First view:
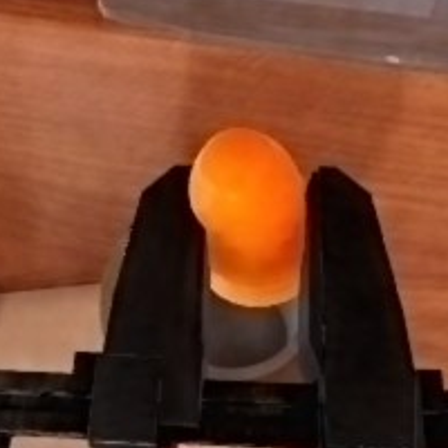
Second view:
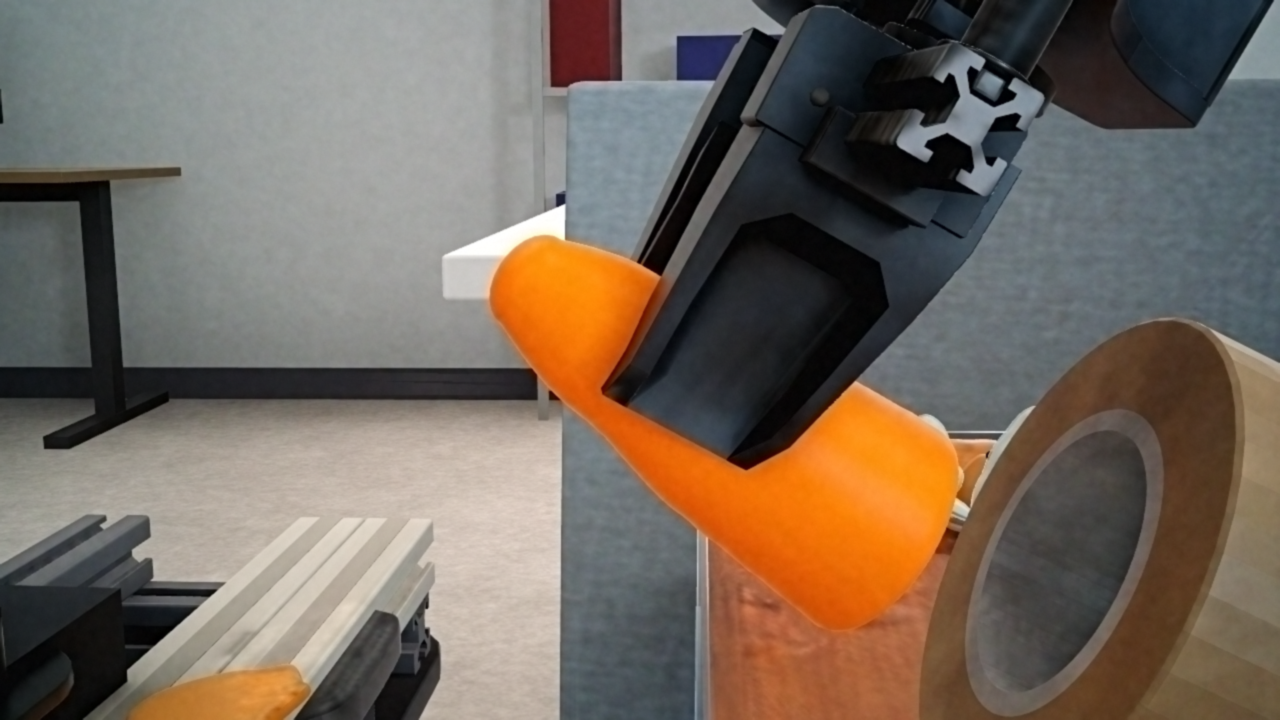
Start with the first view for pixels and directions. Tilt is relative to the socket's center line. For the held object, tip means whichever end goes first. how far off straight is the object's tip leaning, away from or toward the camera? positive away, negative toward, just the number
+9.0°
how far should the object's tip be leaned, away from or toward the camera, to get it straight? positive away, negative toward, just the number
-9.0°
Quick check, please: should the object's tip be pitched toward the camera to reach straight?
Yes
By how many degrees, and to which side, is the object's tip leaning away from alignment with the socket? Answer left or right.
7.9 degrees, right
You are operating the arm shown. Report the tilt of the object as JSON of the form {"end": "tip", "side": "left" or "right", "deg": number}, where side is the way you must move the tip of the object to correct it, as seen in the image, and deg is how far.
{"end": "tip", "side": "left", "deg": 7.9}
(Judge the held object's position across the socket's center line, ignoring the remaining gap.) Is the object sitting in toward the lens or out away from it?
out
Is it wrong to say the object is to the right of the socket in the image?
No
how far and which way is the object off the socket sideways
4.6 mm right
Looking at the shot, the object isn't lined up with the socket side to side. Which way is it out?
Right
